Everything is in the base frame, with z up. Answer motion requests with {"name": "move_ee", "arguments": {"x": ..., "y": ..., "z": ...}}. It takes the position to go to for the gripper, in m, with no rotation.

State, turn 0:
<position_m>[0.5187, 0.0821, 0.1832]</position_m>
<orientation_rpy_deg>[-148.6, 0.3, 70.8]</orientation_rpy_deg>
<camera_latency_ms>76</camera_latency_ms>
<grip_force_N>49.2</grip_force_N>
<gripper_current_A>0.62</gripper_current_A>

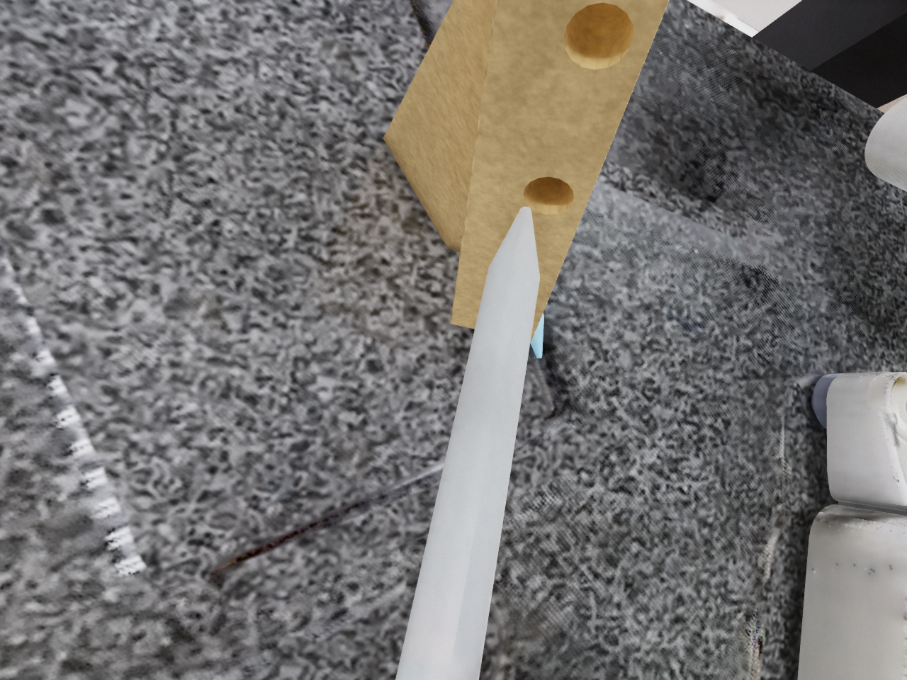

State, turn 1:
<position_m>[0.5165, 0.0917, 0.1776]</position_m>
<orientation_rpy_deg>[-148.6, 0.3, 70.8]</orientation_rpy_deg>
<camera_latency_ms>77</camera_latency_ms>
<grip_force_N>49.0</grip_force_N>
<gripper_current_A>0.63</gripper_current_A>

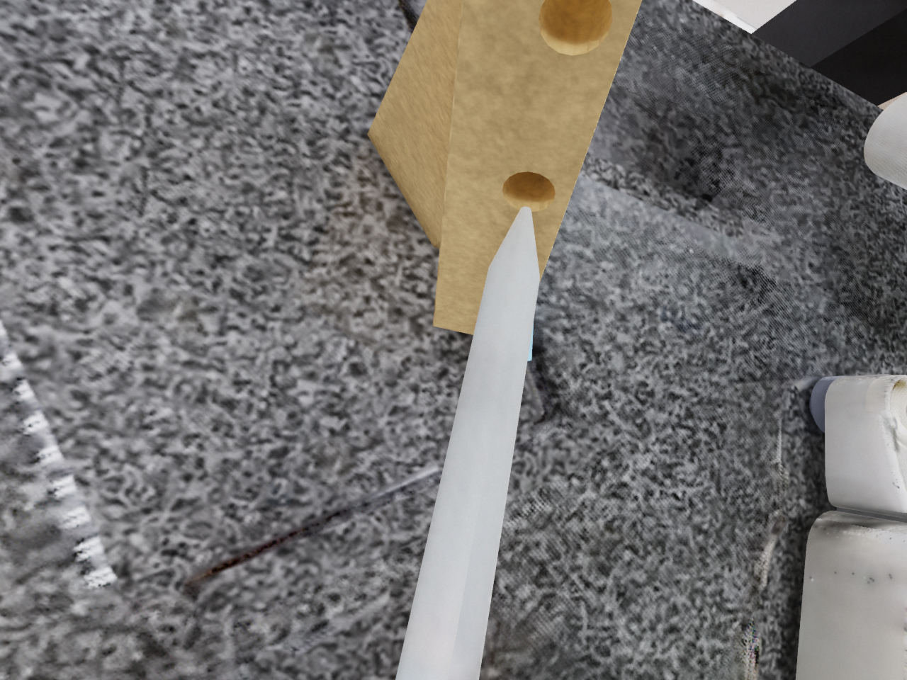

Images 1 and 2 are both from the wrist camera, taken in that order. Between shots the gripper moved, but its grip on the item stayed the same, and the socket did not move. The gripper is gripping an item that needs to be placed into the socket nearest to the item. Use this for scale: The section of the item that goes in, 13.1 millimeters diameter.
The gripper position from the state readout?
[0.5165, 0.0917, 0.1776]
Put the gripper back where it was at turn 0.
{"name": "move_ee", "arguments": {"x": 0.5187, "y": 0.0821, "z": 0.1832}}
